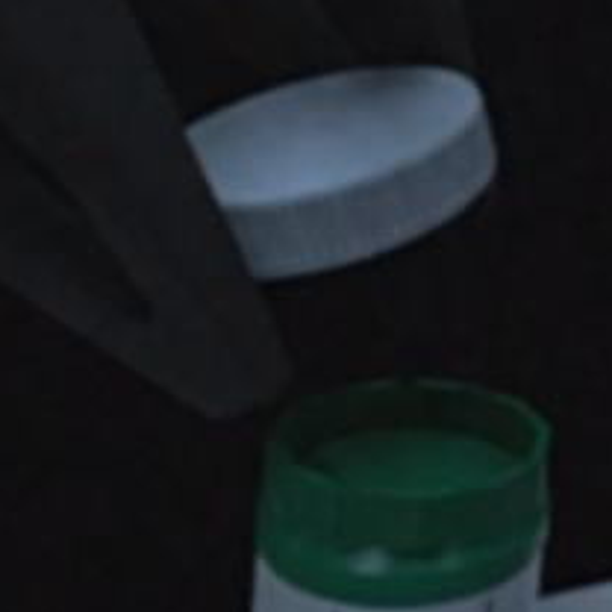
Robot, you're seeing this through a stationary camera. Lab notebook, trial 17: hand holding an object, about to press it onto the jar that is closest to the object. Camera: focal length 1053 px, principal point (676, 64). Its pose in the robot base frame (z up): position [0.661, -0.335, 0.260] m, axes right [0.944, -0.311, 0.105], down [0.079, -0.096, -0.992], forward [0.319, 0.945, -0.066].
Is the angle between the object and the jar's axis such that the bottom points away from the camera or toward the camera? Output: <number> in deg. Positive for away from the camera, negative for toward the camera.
+13
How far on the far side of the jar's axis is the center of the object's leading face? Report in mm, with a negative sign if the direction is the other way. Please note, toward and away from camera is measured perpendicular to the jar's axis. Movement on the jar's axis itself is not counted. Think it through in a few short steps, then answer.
Bottom at (336, 190), jar at (413, 431)
Gap along the axis ≈ 29.7 mm
Pushed straight on, it lands at (317, 415)
Its miss has a component of 16.4 px away from the camera
Scale that way ≈ 3.25 px/mm
Offset = 16.4 / 3.25 = 5.0 mm
=> +5.0
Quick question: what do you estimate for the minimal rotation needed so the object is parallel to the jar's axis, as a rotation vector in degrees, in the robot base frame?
[-11, 18, 0]
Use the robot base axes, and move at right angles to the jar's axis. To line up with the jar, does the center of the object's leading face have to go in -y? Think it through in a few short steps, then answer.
Move right ≈ 12.2 mm, along [1.00, -0.07, 0.00]
Move away from the camera ≈ -5.0 mm, along [0.07, 1.00, 0.00]
y: 12.2 × -0.07 + -5.0 × 1.0 = -5.9 mm
=> Yes
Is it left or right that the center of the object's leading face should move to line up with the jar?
Right
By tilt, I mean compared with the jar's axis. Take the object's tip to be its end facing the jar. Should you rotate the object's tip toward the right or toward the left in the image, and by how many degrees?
Toward the left, 17°
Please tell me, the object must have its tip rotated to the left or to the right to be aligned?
To the left.
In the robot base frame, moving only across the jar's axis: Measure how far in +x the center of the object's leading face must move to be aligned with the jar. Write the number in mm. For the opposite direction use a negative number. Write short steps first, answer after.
Move right ≈ 12.2 mm, along [1.00, -0.07, 0.00]
Move away from the camera ≈ -5.0 mm, along [0.07, 1.00, 0.00]
x: 12.2 × 1.0 + -5.0 × 0.07 = 11.8 mm
=> +11.8
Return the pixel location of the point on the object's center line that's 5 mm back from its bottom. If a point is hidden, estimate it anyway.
(326, 155)
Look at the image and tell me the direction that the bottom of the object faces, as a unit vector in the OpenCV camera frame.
[0.13, 0.93, 0.34]
